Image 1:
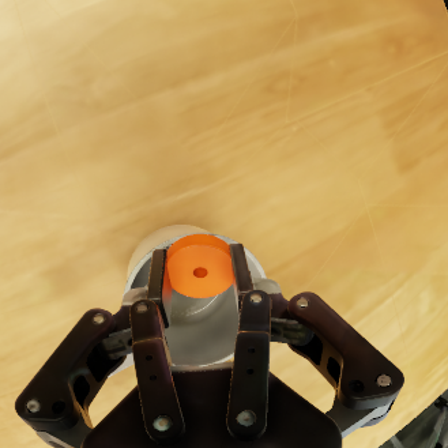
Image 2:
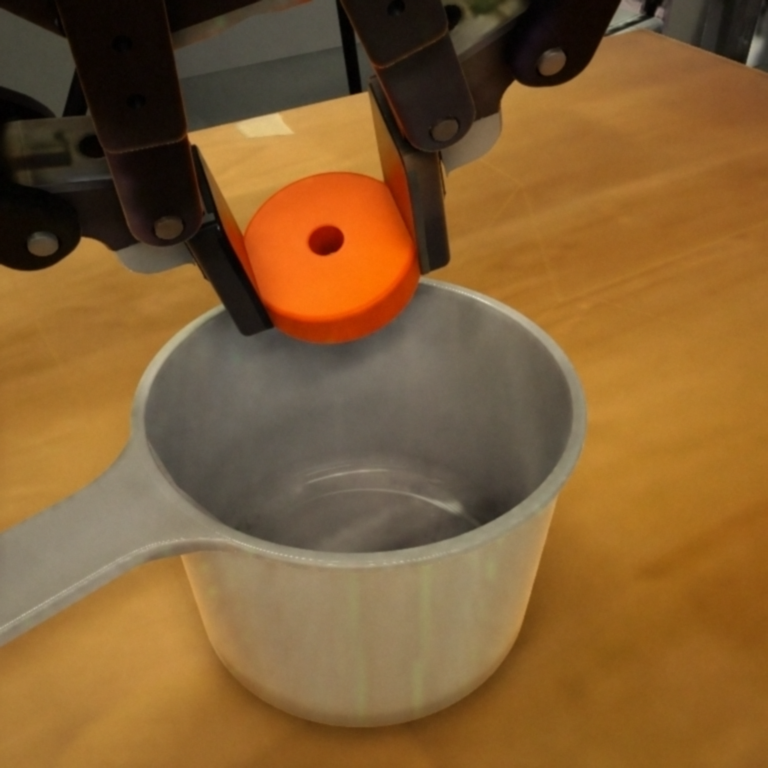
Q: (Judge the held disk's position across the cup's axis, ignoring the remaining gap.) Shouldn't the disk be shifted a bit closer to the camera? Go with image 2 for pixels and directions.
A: Yes

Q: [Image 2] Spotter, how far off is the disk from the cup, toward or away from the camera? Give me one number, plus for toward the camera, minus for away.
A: -29.8 mm

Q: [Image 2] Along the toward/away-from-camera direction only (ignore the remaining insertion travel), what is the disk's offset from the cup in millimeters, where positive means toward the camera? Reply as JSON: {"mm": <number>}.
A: {"mm": -29.8}

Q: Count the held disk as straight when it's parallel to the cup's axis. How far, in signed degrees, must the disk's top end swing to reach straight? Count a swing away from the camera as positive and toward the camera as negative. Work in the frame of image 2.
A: +25°

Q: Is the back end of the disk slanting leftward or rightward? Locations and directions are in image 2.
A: It slants leftward.

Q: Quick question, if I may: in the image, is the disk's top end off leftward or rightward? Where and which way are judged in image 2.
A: It is off 9° leftward.

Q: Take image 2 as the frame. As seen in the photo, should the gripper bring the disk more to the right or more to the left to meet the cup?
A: It should bring it more to the right.

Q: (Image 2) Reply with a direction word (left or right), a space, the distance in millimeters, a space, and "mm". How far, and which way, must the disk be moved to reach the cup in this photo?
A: right 3.9 mm
